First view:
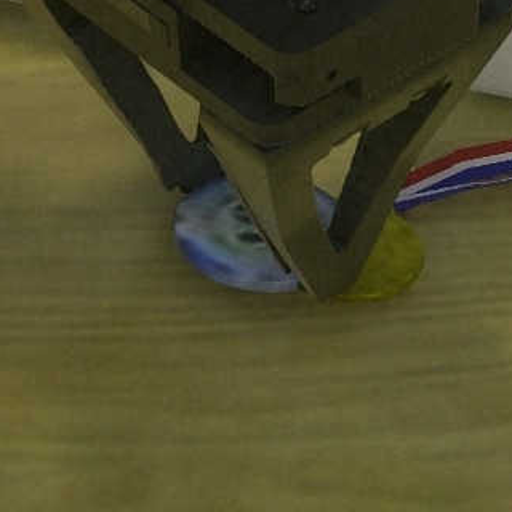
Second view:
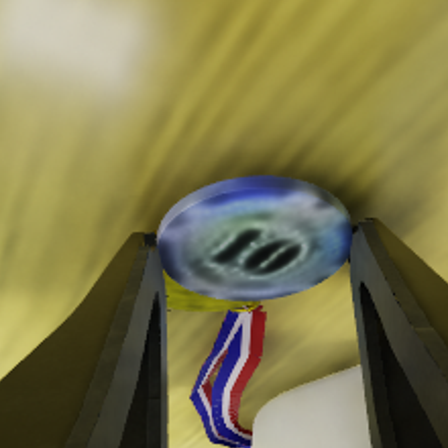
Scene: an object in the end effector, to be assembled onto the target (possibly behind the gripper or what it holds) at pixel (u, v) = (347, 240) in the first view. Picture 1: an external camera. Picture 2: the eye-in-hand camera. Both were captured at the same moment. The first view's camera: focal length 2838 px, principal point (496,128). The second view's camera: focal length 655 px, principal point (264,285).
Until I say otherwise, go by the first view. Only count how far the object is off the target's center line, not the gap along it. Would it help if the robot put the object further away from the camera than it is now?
Yes
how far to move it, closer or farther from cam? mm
farther, 4.8 mm
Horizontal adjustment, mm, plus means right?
18.8 mm
